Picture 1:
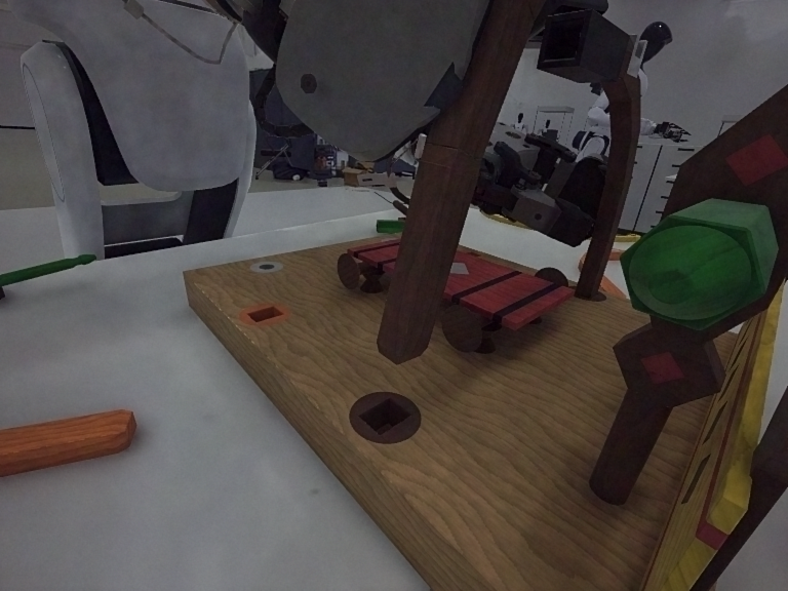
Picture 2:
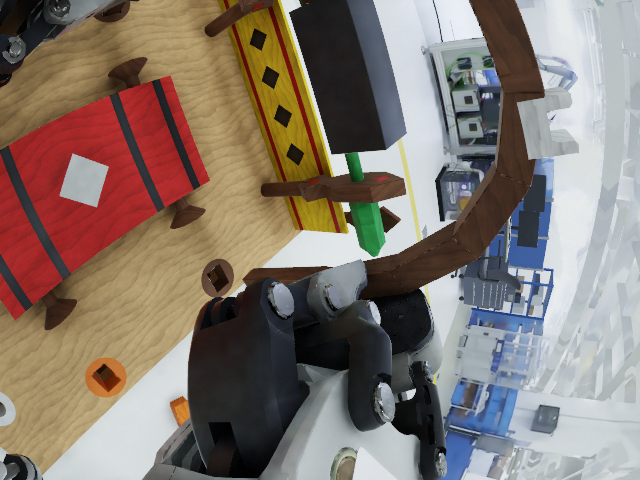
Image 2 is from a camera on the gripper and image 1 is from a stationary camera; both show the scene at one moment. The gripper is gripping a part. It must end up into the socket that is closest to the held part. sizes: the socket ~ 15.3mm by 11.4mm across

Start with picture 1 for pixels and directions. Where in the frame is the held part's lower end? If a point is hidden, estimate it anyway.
x=399, y=354
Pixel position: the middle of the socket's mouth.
x=385, y=415
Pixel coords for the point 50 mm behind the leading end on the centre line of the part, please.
x=438, y=209
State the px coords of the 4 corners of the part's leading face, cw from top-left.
x=376, y=352, x=402, y=343, x=422, y=356, x=396, y=366
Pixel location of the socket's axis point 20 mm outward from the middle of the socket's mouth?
x=388, y=373
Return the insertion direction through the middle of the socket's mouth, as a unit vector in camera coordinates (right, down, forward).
[-0.07, 0.91, 0.42]
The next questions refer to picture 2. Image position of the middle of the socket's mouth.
x=218, y=278
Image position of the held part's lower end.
x=251, y=282
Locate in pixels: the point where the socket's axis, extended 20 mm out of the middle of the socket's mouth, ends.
x=234, y=283
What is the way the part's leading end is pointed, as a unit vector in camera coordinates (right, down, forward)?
[-0.77, 0.09, 0.63]
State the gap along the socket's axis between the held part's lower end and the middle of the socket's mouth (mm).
31.3 mm
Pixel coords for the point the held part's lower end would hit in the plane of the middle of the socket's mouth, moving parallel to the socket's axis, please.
x=223, y=274
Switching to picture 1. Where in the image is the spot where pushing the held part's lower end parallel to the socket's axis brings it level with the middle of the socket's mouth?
x=393, y=423
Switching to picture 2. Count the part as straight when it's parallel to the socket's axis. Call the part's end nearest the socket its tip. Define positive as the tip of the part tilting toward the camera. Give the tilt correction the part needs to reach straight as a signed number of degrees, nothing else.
5
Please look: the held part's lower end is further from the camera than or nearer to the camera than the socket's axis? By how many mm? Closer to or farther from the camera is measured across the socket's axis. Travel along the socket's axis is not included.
Further, 3.6 mm
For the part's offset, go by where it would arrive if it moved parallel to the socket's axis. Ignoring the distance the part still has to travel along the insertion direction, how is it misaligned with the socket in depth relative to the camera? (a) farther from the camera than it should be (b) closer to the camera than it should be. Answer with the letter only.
a
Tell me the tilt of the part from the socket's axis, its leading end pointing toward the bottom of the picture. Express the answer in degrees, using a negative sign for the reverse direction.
8
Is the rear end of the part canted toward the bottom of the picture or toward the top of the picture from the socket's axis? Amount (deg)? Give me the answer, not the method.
Up, 8 degrees
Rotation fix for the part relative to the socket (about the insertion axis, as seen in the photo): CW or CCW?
CW
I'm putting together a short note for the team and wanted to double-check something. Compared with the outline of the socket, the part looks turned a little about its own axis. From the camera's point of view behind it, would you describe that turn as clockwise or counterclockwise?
Counterclockwise
